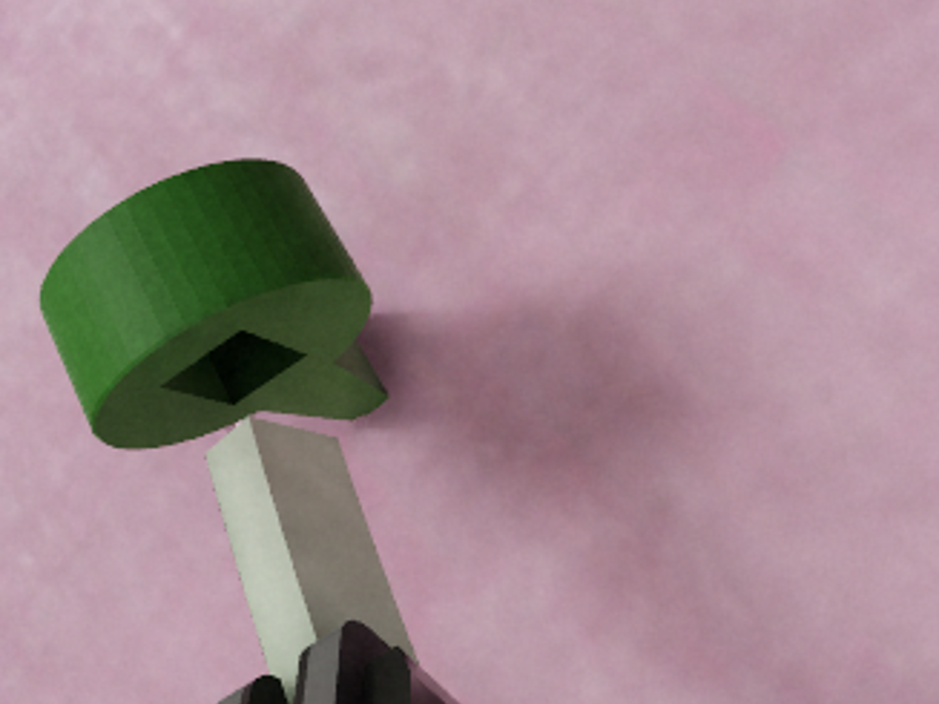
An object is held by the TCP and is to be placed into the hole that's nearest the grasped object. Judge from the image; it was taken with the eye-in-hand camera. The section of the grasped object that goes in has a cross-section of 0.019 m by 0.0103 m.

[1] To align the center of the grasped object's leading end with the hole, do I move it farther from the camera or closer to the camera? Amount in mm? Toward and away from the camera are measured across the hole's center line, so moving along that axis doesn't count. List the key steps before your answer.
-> Leading end at (272, 445), hole at (237, 370)
Gap along the axis ≈ 12.7 mm
Pushed straight in, it lands at (235, 372)
Its miss has a component of 1.6 px farther from the camera
Scale that way ≈ 2.28 px/mm
Offset = 1.6 / 2.28 = 0.7 mm
Answer: 0.7 mm closer

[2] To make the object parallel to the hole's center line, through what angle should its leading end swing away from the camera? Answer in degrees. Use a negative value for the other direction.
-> -12

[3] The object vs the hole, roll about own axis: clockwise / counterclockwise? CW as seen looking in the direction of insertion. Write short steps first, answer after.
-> Across its leading end, its midline runs from (251, 463) to (294, 427)
Matched to the hole, that would run from (245, 462) to (299, 429)
So it's rolled about 14° counterclockwise
Answer: counterclockwise

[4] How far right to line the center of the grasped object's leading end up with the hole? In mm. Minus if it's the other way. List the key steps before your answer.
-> Leading end at (272, 445), hole at (237, 370)
Gap along the axis ≈ 12.7 mm
Pushed straight in, it lands at (235, 372)
Its miss has a component of 2.7 px left
Scale that way ≈ 6.59 px/mm
Offset = 2.7 / 6.59 = 0.4 mm
Answer: 0.4
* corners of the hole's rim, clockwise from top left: (158, 387), (241, 329), (307, 354), (233, 405)
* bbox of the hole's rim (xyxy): [158, 329, 307, 405]
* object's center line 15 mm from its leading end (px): (305, 537)
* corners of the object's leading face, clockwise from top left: (204, 454), (248, 416), (337, 437), (294, 472)
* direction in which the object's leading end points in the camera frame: [-0.28, -0.72, 0.63]
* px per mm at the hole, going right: 6.6
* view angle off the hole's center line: 70 degrees
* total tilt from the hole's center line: 14 degrees
